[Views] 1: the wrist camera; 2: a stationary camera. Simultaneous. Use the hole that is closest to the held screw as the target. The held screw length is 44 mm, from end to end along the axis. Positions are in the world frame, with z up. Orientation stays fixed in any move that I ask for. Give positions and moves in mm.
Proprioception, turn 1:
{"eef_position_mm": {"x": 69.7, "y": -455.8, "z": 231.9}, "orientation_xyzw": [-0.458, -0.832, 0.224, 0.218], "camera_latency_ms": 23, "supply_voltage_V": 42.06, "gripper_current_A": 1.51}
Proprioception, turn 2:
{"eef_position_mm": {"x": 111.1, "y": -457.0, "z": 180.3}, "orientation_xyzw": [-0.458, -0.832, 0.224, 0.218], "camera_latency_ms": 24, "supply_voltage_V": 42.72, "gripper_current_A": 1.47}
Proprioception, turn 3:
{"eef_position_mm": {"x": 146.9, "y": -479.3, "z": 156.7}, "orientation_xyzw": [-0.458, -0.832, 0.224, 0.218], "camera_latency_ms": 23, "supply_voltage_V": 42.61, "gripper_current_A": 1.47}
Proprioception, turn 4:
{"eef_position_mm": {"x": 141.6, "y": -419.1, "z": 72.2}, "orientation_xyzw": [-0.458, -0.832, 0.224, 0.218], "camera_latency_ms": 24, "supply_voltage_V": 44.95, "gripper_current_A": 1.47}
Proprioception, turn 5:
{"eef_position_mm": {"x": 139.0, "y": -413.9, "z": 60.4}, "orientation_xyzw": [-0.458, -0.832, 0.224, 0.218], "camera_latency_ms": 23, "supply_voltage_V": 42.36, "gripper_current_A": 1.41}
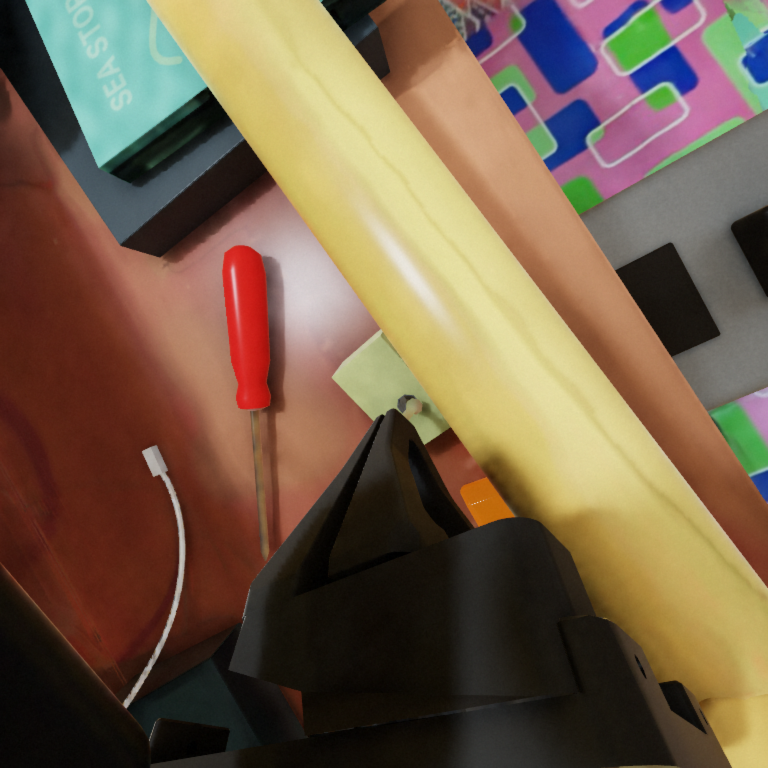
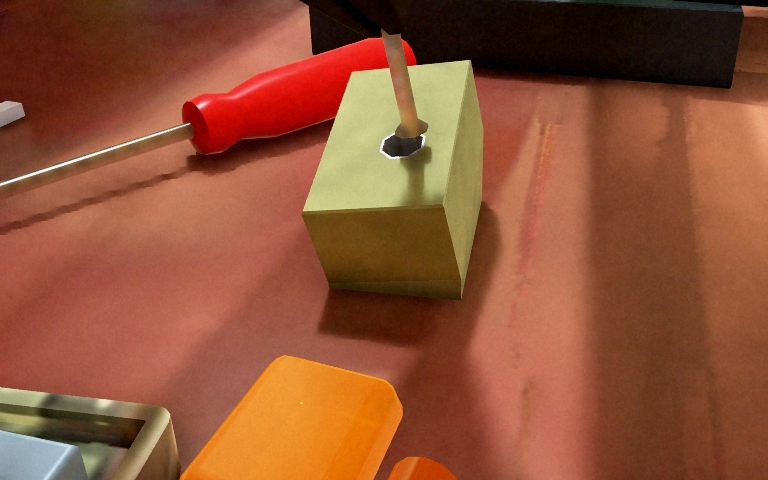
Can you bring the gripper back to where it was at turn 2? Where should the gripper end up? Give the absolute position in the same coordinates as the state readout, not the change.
{"x": 111.1, "y": -457.0, "z": 180.3}
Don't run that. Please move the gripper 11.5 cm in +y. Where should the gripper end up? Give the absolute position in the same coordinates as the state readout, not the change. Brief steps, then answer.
Now at {"x": 139.0, "y": -413.9, "z": 60.4}
Move by {"x": 0.0, "y": 115.0, "z": 0.0}
x: 139.0 + 0.0 = 139.0
y: -413.9 + 115.0 = -298.9
z: 60.4 + 0.0 = 60.4
Final answer: {"x": 139.0, "y": -298.9, "z": 60.4}
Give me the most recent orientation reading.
[-0.458, -0.832, 0.224, 0.218]
